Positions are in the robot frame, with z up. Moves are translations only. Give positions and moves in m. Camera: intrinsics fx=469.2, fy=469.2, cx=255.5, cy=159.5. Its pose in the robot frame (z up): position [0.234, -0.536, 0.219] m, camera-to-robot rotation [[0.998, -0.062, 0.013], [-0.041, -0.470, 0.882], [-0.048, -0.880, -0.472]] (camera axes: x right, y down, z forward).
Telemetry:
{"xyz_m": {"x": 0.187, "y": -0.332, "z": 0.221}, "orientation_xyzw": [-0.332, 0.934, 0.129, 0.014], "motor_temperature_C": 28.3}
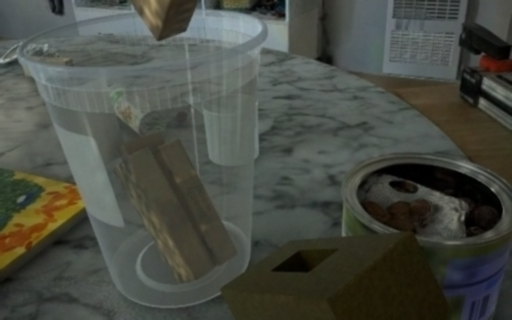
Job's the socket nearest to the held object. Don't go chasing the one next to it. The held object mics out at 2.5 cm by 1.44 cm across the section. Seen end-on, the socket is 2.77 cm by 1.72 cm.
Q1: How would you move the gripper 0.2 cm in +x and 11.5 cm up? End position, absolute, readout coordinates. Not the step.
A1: {"x": 0.189, "y": -0.332, "z": 0.336}
